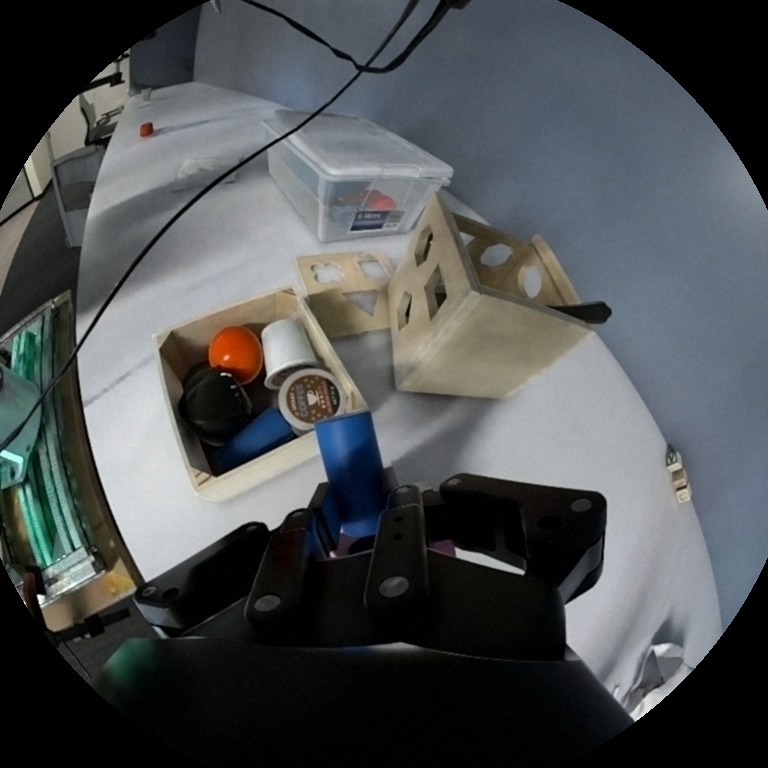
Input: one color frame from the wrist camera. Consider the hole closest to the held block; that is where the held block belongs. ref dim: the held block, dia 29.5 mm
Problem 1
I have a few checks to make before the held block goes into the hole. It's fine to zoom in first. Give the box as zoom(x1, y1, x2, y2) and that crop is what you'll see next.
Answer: zoom(250, 380, 470, 600)
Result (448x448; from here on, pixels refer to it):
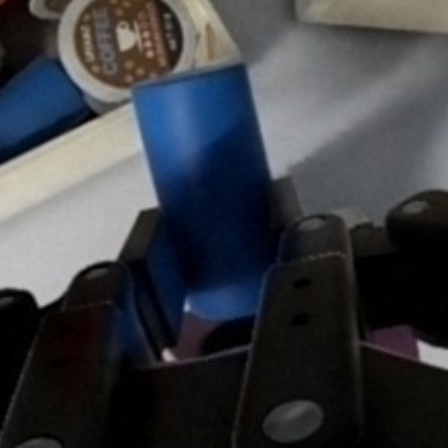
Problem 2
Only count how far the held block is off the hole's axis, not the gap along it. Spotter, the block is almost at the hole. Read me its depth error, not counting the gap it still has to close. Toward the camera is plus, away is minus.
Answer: +2.2 mm
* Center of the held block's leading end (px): (241, 292)
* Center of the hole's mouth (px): (256, 337)
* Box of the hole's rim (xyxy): [202, 310, 310, 368]
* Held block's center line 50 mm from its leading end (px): (196, 112)
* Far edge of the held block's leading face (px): (236, 272)
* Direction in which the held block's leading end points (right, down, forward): [0.22, 0.98, -0.01]
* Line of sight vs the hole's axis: 60.0°
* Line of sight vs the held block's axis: 64.7°
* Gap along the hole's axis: 15.9 mm
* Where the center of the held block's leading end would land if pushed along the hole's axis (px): (255, 341)
